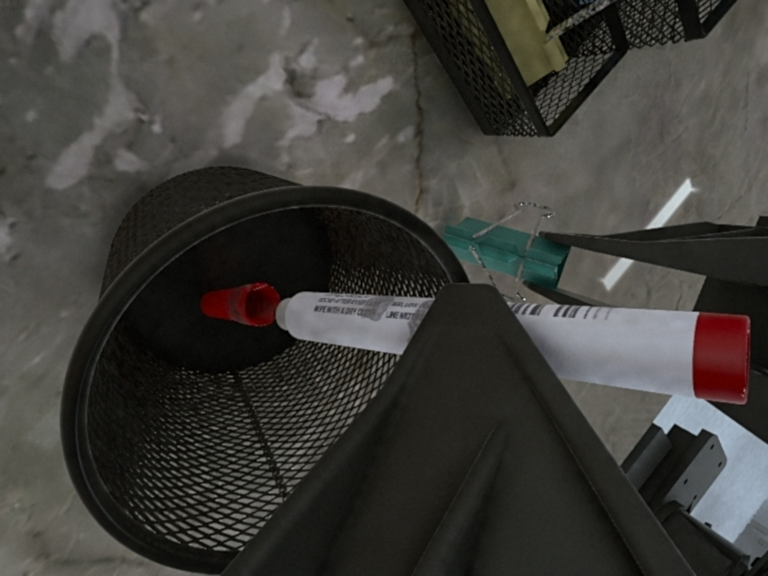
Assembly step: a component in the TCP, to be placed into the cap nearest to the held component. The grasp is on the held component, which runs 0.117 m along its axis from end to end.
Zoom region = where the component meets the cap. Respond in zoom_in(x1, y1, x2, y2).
zoom_in(220, 250, 370, 400)
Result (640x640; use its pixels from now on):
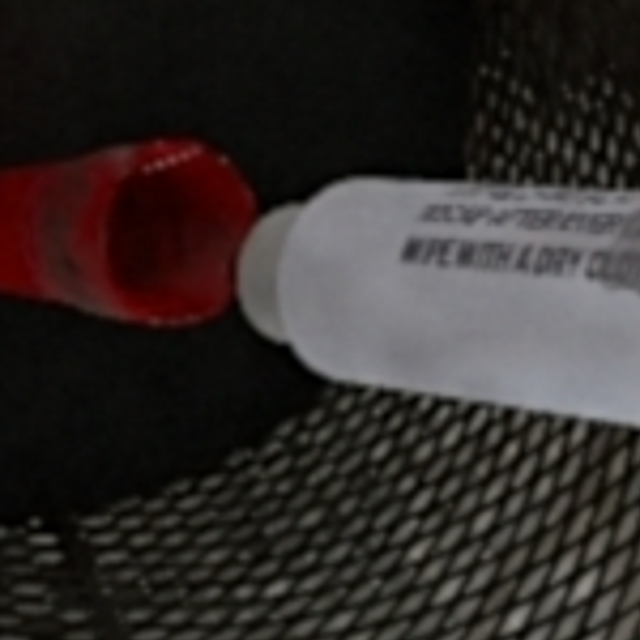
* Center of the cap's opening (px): (180, 233)
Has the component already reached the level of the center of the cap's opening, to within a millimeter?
No
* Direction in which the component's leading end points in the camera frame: [-0.76, -0.02, 0.65]
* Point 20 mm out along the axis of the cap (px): (341, 235)
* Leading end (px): (227, 266)
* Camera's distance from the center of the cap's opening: 15.4 cm
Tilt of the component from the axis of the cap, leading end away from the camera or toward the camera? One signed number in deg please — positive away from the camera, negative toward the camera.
-2
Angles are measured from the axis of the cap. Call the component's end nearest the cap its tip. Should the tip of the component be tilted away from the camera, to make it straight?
Yes
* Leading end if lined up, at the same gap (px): (231, 233)
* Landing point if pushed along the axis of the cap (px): (176, 265)
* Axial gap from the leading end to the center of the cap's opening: 7 mm
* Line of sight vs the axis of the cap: 33 degrees
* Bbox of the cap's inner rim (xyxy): [107, 151, 250, 314]
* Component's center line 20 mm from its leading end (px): (405, 284)
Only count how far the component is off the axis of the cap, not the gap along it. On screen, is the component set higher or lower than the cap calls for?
lower
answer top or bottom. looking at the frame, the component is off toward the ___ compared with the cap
bottom
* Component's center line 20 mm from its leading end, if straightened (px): (398, 272)
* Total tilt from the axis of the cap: 3 degrees
